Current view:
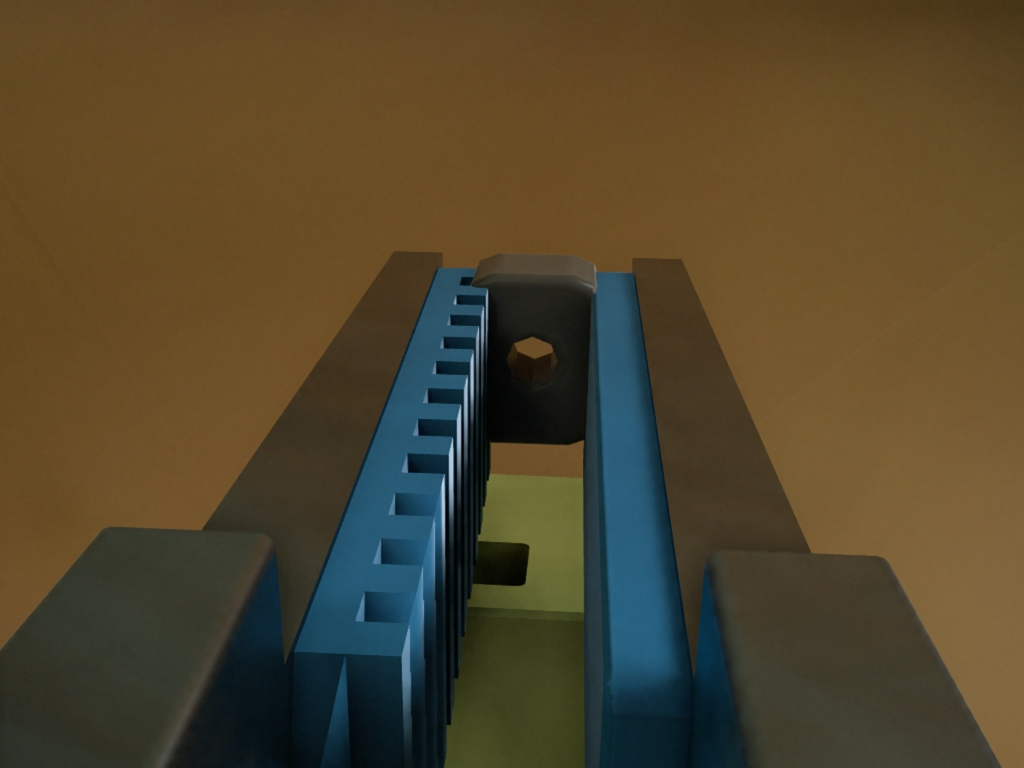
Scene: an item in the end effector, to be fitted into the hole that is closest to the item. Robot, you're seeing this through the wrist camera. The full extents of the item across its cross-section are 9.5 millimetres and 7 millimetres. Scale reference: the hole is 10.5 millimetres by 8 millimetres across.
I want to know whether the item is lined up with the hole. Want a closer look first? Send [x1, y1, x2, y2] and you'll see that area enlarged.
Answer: [310, 190, 860, 740]
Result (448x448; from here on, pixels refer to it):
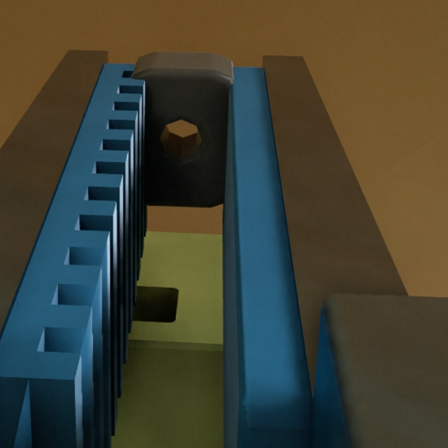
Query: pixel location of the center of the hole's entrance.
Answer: (121, 301)
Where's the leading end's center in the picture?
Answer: (180, 194)
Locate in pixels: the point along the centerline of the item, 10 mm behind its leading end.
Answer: (183, 88)
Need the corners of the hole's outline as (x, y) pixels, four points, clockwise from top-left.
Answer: (72, 282), (179, 287), (175, 323), (58, 317)
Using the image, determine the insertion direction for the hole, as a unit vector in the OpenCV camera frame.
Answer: [-0.03, 0.96, 0.26]
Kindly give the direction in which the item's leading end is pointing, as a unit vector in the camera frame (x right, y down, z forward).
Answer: [-0.02, 0.94, 0.35]
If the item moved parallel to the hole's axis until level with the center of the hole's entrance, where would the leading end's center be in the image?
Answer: (177, 302)
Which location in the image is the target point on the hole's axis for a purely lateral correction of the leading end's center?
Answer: (123, 193)
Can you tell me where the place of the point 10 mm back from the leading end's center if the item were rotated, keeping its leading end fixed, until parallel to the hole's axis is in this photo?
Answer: (184, 85)
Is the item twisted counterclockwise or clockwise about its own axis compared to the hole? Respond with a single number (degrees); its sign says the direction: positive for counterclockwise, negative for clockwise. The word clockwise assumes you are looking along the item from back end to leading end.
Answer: 0.4
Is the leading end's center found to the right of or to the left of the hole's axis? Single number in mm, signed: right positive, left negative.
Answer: 5.2
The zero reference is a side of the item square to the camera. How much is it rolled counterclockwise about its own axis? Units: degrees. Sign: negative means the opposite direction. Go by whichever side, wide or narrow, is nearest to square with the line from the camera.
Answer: -1.7
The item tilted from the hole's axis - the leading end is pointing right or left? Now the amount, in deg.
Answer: Right, 0.7°
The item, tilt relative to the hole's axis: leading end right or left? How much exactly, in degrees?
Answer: Right, 0.7°
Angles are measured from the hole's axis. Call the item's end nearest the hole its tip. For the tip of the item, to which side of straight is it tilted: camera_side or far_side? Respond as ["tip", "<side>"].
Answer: ["tip", "far_side"]
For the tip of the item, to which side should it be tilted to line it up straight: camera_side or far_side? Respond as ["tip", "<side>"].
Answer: ["tip", "camera_side"]
